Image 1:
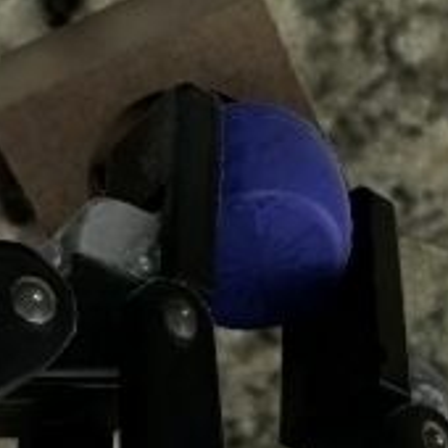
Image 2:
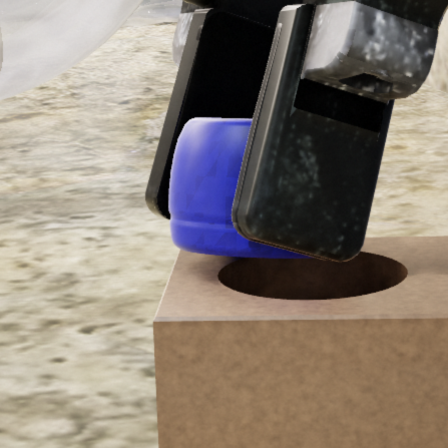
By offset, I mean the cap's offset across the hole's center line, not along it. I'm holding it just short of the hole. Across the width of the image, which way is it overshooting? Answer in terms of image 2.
To the left.
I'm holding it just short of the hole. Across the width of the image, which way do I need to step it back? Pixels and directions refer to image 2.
To the right.
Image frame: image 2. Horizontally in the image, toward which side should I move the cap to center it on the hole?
The right.
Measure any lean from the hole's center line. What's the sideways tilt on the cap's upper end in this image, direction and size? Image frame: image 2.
Right, 3°
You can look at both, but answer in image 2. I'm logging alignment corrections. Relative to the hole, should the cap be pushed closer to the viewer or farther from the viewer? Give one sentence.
It should be pushed closer to the viewer.
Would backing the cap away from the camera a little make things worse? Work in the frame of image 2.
Yes
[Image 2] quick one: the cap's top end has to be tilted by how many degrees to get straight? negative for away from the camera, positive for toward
+9°
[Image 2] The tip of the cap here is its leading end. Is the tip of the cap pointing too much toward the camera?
Yes
